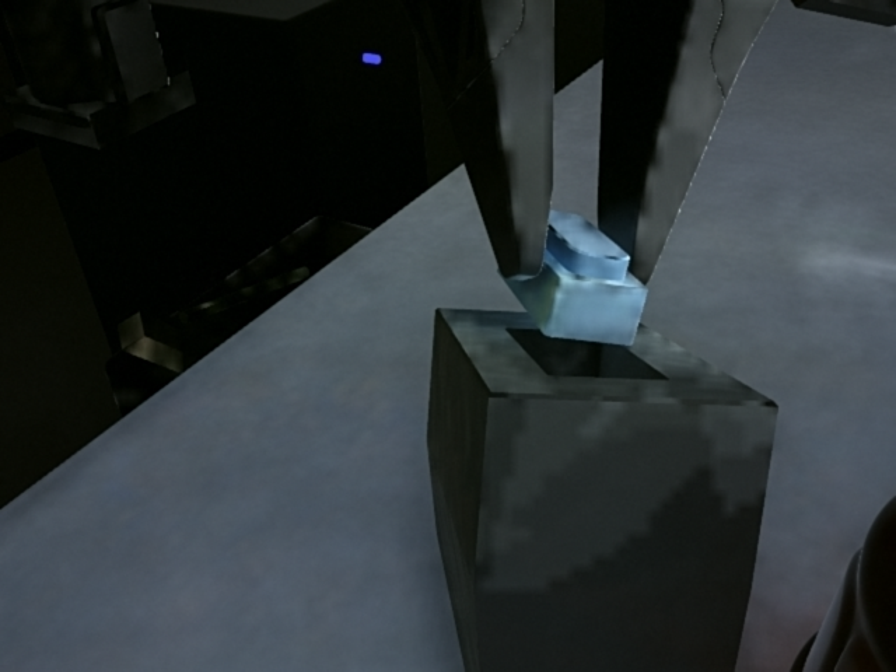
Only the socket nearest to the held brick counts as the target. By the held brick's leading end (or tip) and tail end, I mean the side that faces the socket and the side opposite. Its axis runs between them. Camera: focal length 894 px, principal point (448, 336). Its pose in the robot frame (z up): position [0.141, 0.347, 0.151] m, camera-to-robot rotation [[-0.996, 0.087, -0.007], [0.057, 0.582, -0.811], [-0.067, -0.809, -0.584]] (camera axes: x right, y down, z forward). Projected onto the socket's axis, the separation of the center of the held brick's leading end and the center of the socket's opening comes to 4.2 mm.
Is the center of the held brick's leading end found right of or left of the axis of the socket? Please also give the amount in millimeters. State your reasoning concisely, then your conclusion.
Leading end at (559, 305), socket at (578, 351)
Gap along the axis ≈ 4.2 mm
Pushed straight in, it lands at (557, 328)
Its miss has a component of 23.3 px left
Scale that way ≈ 5.87 px/mm
Offset = 23.3 / 5.87 = 4.0 mm
Final answer: left, 4.0 mm
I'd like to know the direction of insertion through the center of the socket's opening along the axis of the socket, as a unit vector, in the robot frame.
[0.15, 0.40, -0.90]
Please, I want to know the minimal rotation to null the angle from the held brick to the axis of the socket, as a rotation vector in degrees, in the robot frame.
[10, 6, 4]
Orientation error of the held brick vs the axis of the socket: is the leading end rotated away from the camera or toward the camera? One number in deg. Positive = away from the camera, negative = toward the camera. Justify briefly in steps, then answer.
If it were straight, the held brick would be seen about 81° from end-on
It's seen about 72° from end-on
Its tail end leans 81 - 72 = 9° toward the camera, so its leading end points away from the camera
Final answer: +9
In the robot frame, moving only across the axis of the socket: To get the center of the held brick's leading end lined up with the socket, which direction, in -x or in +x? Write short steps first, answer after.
Move right ≈ 4.0 mm, along [-0.97, 0.22, -0.07]
Move away from the camera ≈ -18.2 mm, along [-0.17, -0.89, -0.42]
x: 4.0 × -0.97 + -18.2 × -0.17 = -0.8 mm
Final answer: -x
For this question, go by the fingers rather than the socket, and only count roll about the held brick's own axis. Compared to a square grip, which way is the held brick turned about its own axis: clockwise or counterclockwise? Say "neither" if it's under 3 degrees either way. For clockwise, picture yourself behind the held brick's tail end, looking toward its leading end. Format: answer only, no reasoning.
neither
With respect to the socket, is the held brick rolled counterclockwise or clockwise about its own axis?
counterclockwise
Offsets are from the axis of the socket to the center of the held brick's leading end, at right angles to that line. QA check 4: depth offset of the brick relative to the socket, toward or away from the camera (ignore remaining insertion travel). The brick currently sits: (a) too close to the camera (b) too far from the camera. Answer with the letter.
b
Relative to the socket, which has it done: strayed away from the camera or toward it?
away
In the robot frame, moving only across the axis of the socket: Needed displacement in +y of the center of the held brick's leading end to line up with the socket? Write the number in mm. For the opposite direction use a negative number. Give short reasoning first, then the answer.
Move right ≈ 4.0 mm, along [-0.97, 0.22, -0.07]
Move away from the camera ≈ -18.2 mm, along [-0.17, -0.89, -0.42]
y: 4.0 × 0.22 + -18.2 × -0.89 = 17.1 mm
Final answer: +17.1
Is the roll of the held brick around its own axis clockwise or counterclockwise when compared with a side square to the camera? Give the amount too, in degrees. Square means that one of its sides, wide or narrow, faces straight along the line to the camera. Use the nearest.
counterclockwise, 23 degrees
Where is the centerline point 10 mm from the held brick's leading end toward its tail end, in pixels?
(573, 253)
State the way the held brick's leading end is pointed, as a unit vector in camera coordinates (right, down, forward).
[-0.20, 0.91, 0.37]
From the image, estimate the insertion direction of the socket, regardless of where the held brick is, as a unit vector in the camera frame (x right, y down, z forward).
[-0.07, 0.98, 0.20]
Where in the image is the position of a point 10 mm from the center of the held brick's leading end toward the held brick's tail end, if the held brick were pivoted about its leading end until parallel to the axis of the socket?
(565, 250)
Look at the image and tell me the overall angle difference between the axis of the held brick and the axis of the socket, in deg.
13 degrees
